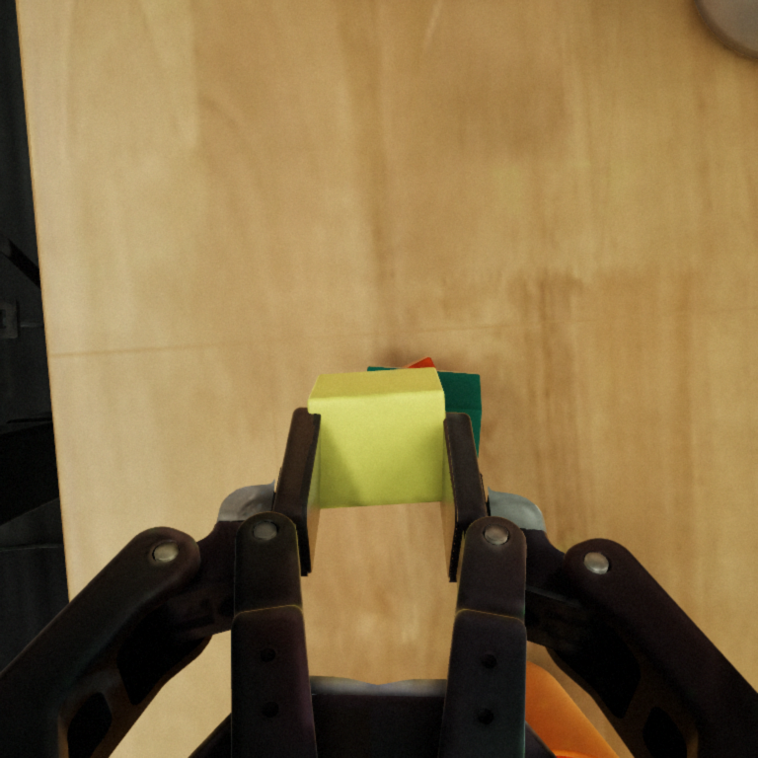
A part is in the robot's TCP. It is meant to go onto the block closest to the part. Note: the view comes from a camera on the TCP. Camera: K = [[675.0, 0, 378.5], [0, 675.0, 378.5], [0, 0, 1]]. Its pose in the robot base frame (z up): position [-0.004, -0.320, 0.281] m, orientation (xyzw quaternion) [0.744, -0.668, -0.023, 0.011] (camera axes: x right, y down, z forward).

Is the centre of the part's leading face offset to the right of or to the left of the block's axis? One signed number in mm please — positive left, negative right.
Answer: 13

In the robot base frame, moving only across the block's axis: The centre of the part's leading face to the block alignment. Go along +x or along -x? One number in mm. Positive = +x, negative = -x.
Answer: -4

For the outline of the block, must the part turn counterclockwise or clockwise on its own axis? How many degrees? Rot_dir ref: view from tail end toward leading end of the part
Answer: clockwise, 8 degrees

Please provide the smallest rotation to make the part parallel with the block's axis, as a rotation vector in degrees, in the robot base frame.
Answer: [0, 2, 0]

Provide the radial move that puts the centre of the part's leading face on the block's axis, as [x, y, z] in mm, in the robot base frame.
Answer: [-3.6, -13.3, 0.0]

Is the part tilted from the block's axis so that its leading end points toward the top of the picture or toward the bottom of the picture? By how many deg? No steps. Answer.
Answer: up, 2 degrees

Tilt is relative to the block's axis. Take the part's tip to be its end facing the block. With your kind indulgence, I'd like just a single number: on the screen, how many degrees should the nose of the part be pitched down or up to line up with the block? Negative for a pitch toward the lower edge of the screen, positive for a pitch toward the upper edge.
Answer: -2°

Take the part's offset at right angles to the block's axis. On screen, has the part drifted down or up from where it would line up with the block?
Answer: Up

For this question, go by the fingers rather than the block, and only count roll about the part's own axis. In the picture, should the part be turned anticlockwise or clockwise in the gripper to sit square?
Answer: clockwise

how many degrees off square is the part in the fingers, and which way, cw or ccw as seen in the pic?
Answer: 5° ccw

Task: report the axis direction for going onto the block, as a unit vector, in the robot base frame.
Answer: [0.00, 0.00, -1.00]

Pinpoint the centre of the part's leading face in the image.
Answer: (380, 422)

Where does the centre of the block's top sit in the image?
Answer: (421, 430)

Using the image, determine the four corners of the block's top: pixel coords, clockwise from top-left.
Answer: (364, 399), (483, 409), (478, 461), (360, 452)

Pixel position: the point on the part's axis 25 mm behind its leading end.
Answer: (378, 436)

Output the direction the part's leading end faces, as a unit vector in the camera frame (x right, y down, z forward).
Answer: [0.01, -0.08, 1.00]

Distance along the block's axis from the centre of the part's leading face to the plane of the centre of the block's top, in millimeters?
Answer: Hard to tell when looking along the axis: probably 2 to 25 mm. A look from the side would help.

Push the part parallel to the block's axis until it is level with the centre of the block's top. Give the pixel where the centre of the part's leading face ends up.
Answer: (381, 415)
